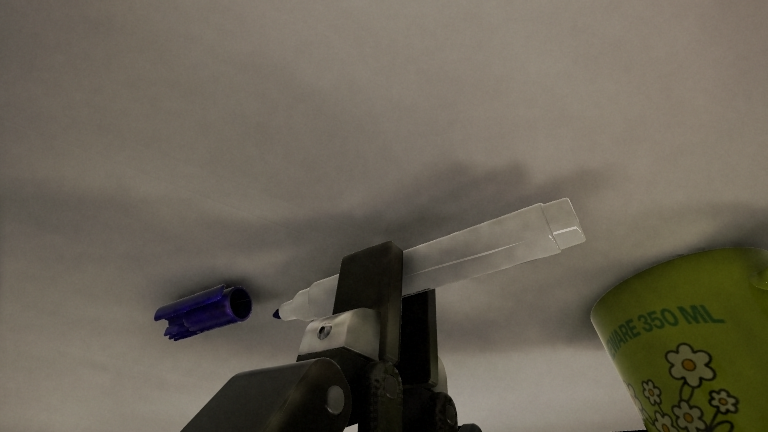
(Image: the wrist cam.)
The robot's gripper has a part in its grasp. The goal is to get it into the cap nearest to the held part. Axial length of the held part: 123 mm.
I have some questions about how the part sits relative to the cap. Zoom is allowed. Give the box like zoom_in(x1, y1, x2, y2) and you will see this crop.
zoom_in(220, 270, 360, 410)
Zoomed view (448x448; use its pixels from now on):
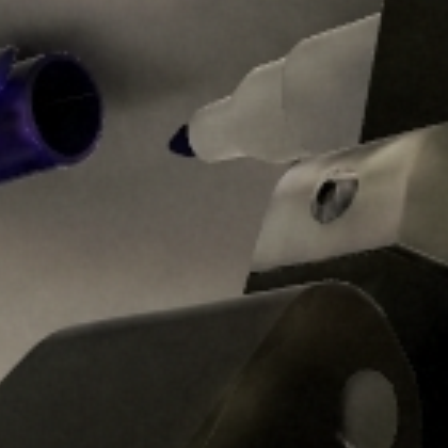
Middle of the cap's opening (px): (66, 107)
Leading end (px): (171, 146)
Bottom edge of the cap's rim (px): (76, 155)
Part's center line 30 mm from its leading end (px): (334, 94)
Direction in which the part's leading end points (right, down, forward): [-0.81, 0.35, 0.47]
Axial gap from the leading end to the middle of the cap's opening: 12.5 mm
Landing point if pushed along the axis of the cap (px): (96, 167)
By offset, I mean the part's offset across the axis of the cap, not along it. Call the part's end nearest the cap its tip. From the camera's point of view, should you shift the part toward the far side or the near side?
The near side
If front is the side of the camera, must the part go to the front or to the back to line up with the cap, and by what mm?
To the front, 3.3 mm.
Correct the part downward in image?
No
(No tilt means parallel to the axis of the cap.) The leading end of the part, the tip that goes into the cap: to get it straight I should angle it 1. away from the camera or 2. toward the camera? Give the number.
2
